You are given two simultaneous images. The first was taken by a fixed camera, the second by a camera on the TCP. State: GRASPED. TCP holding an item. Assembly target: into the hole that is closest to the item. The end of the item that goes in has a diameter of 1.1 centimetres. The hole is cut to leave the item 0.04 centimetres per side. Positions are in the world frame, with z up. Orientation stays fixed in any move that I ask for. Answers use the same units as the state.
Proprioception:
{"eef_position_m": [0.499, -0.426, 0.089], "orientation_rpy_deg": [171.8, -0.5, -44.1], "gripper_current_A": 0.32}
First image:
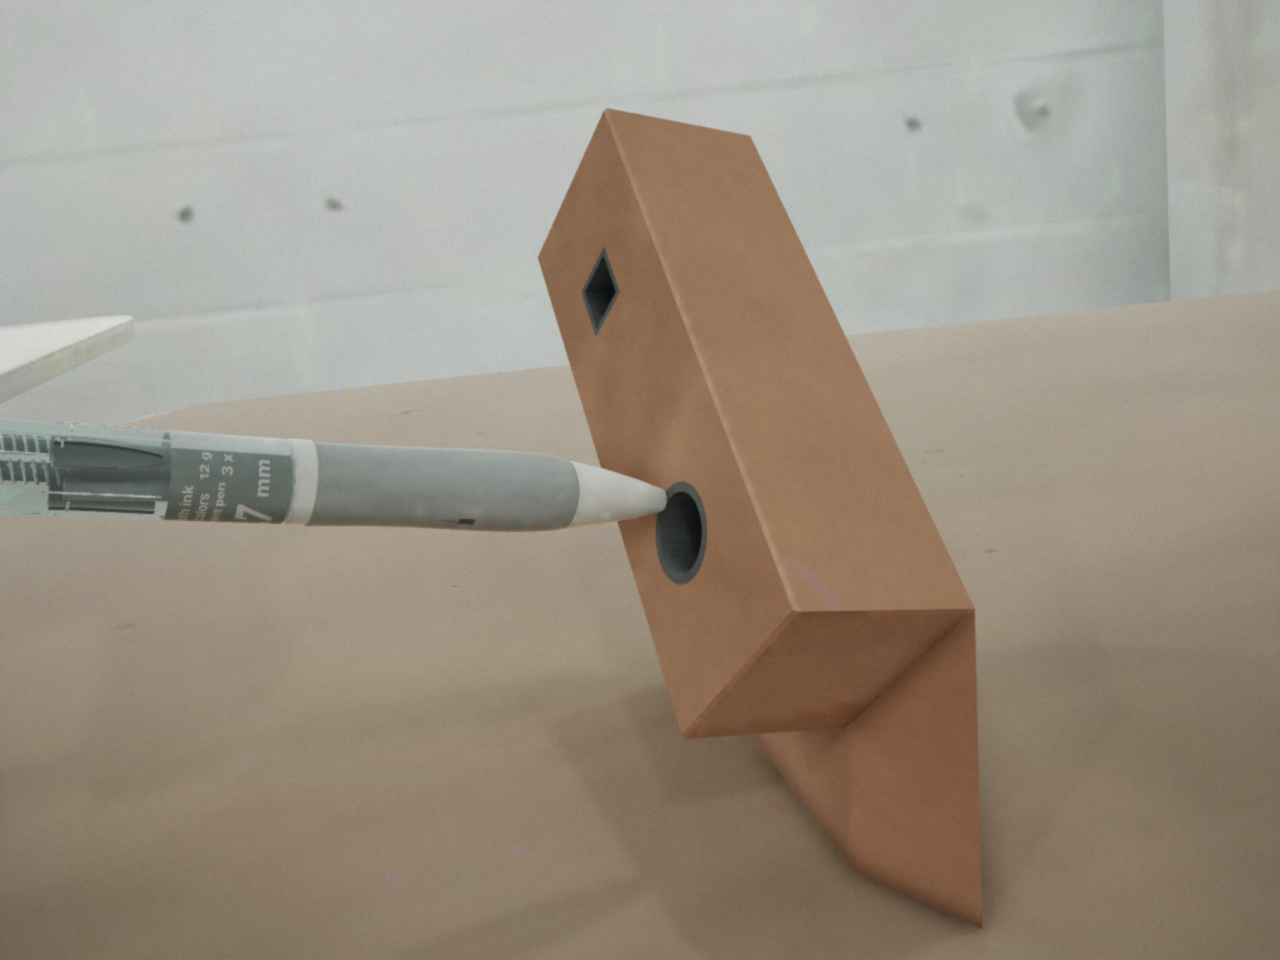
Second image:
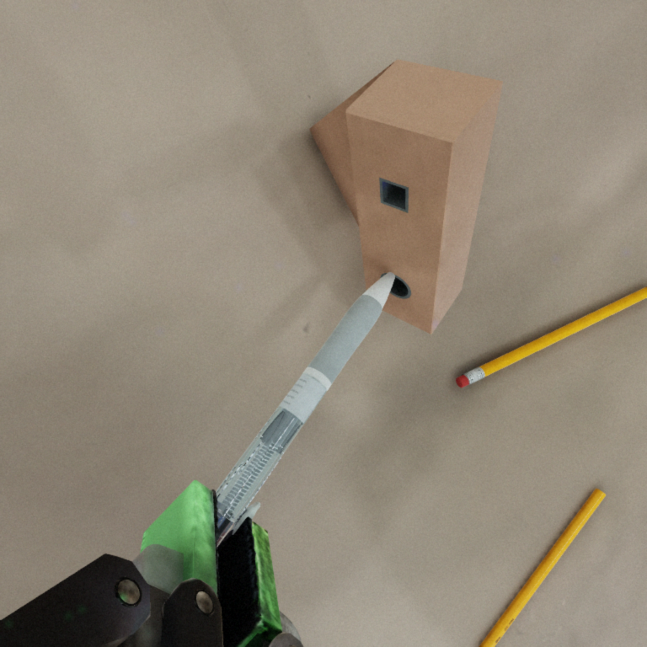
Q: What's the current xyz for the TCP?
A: [0.499, -0.426, 0.089]
